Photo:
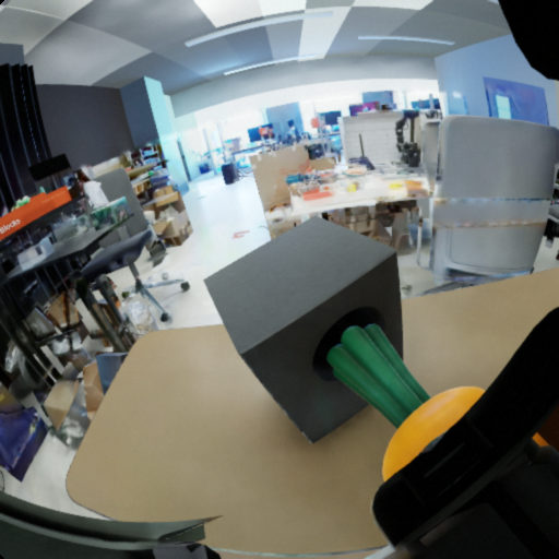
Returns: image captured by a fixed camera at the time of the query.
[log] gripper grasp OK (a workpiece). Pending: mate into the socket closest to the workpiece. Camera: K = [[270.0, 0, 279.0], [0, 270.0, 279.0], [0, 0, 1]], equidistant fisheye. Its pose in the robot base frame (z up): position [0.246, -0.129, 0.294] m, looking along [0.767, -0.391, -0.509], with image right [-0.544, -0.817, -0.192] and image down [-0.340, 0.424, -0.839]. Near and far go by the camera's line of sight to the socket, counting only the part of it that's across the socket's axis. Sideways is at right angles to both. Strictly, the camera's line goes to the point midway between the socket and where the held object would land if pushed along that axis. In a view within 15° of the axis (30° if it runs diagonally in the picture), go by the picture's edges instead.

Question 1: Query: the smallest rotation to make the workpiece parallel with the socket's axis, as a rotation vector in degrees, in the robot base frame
[-1, -5, 6]
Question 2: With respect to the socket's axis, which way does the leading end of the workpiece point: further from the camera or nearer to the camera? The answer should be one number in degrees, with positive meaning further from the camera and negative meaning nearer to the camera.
7
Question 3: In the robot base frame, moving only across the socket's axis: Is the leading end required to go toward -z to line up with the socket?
yes
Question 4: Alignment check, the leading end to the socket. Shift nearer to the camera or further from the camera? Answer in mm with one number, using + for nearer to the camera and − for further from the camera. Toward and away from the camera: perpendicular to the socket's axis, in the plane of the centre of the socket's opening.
-3
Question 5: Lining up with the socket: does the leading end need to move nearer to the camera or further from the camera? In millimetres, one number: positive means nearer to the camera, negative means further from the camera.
-3
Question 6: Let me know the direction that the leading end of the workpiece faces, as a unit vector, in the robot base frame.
[0.97, -0.25, -0.09]
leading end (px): (353, 348)
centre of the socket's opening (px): (351, 346)
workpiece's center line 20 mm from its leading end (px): (392, 389)
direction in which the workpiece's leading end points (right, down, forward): [-0.31, -0.36, 0.88]
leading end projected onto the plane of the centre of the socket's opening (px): (347, 342)
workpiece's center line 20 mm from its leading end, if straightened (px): (397, 389)
